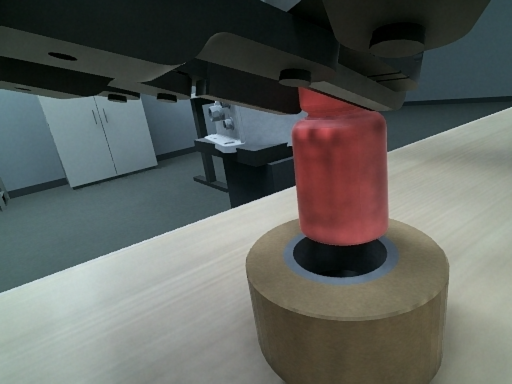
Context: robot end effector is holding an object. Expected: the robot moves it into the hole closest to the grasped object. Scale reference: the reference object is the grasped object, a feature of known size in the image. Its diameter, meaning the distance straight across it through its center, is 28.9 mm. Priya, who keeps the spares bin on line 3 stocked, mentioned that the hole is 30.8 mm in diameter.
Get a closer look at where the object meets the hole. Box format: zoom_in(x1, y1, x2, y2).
zoom_in(202, 40, 512, 350)
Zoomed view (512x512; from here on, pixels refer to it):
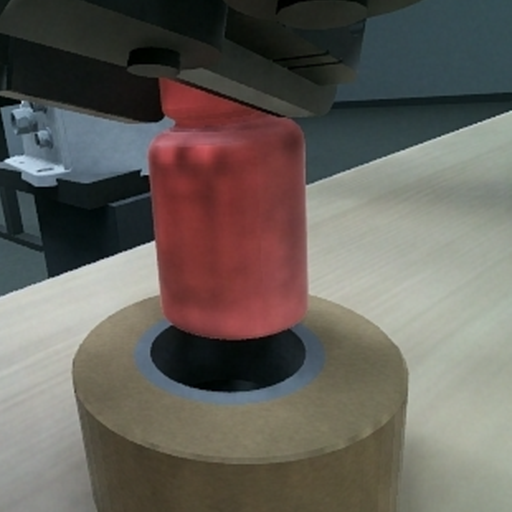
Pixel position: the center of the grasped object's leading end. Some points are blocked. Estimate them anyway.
[232, 306]
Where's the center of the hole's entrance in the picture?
[224, 347]
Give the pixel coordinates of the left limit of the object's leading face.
[161, 308]
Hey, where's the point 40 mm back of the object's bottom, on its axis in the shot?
[220, 106]
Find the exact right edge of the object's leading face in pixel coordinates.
[307, 304]
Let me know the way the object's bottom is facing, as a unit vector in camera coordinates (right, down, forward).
[0.14, 0.94, 0.31]
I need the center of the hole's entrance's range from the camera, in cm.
10.9 cm
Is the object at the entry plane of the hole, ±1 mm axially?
no
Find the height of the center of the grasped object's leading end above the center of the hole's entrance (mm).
7.9 mm
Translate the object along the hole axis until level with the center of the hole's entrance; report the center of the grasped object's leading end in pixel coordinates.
[234, 340]
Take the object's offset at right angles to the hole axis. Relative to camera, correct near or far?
Near
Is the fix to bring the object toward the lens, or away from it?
Toward the lens, 3.0 mm.
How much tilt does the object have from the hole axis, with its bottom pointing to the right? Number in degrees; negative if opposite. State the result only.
0
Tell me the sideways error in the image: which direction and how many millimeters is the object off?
Right, 1.9 mm
